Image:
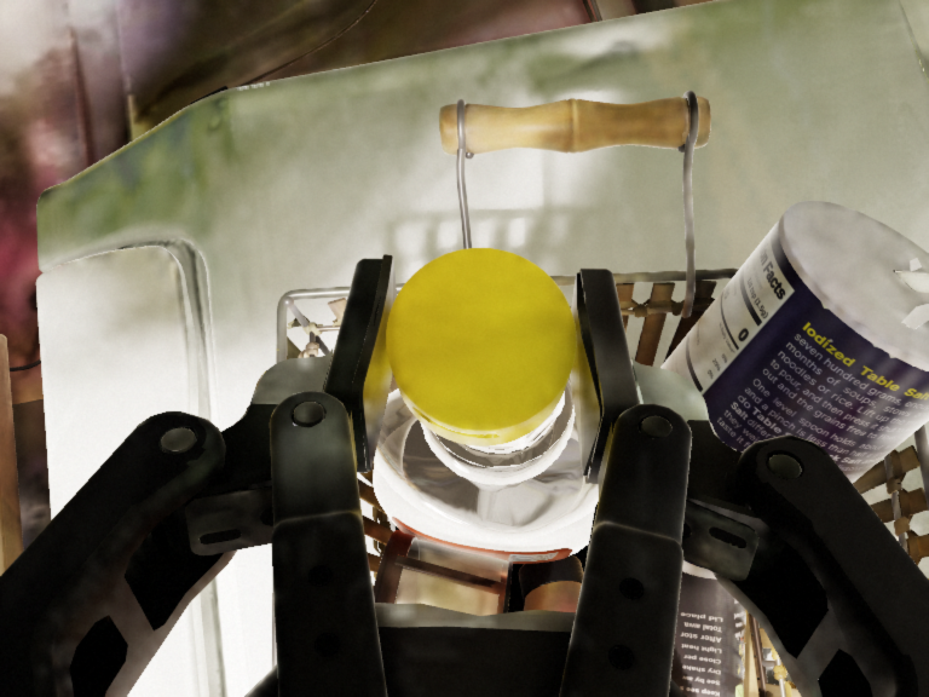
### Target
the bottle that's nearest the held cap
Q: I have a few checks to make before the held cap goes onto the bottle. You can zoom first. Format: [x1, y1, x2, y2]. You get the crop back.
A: [290, 180, 630, 520]
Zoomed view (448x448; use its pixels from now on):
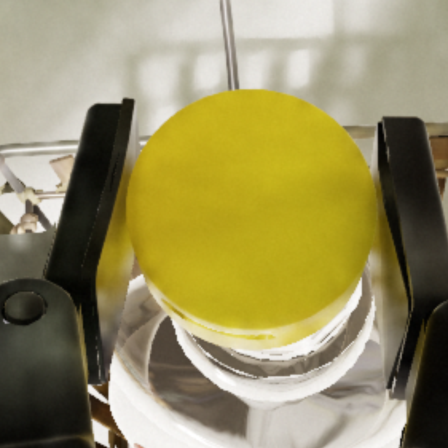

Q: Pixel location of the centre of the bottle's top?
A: [276, 255]

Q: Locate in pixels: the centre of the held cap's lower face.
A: [251, 235]

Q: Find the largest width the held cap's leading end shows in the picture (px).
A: 232

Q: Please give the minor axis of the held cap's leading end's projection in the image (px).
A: 222

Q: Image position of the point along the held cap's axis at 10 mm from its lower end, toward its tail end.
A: [251, 216]

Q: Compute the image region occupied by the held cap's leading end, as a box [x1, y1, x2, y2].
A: [136, 127, 366, 350]

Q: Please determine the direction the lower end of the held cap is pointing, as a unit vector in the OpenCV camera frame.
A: [0.02, 0.28, 0.96]

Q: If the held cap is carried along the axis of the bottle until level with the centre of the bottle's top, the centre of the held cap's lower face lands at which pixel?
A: [251, 254]

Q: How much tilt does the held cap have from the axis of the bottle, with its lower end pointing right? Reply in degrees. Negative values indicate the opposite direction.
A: 0.5

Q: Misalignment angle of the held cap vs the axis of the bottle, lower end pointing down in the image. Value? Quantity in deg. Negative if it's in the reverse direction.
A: 0.1

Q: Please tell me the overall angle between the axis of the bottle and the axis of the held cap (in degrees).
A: 0.5

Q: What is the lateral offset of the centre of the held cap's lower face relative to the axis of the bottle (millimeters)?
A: 4.0
